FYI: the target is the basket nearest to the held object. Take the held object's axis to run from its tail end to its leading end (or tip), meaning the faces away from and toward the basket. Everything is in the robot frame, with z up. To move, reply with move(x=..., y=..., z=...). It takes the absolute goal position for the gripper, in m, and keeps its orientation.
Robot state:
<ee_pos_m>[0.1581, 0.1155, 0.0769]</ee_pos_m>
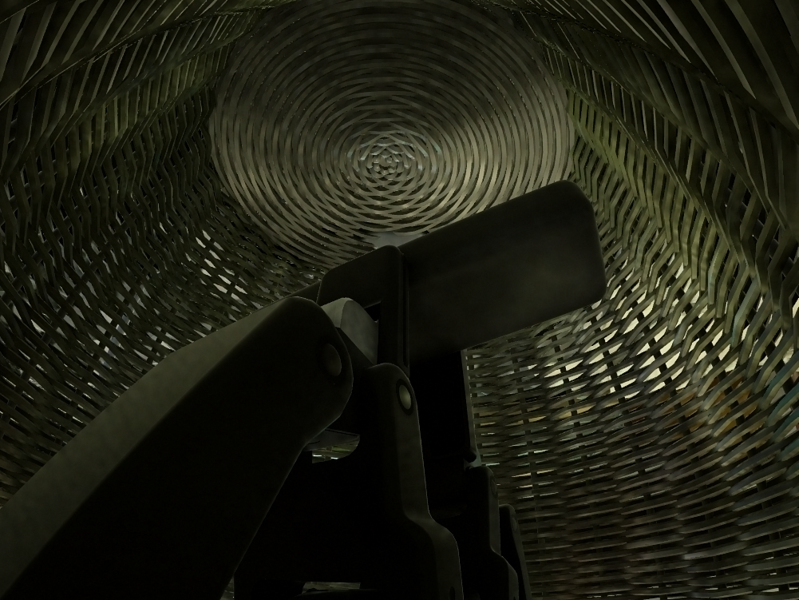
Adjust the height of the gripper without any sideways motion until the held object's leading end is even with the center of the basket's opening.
move(x=0.1581, y=0.1155, z=0.0674)
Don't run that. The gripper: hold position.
move(x=0.1581, y=0.1155, z=0.0769)
